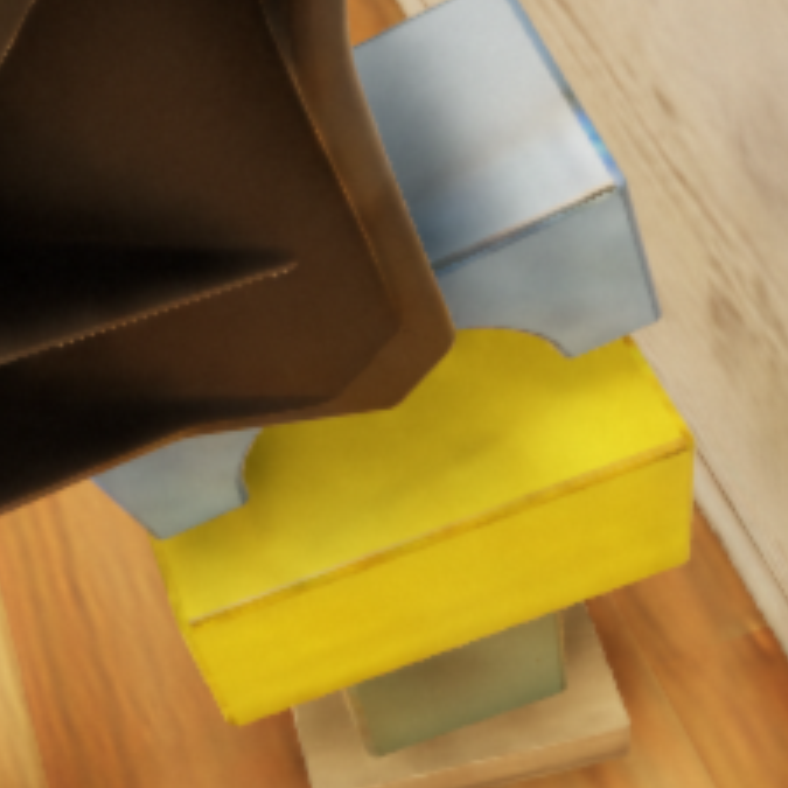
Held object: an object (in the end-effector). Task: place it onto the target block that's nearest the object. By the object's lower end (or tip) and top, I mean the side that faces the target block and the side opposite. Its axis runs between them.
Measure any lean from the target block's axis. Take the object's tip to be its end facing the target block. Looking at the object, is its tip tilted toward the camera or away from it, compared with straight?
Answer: away
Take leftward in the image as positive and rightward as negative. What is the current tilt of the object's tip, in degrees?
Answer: -9°
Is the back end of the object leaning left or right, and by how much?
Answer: Left, 9°
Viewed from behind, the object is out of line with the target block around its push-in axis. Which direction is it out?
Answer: Clockwise
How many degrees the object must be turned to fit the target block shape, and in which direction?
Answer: 2° counterclockwise
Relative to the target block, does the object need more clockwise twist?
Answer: No.
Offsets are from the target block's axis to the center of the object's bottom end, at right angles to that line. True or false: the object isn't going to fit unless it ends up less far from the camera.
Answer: True
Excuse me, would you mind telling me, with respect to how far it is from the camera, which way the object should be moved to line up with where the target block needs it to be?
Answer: Nearer the camera
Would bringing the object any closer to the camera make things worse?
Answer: No
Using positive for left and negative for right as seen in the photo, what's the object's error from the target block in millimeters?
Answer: +0.8 mm
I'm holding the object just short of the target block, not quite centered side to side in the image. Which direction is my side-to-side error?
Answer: Leftward.
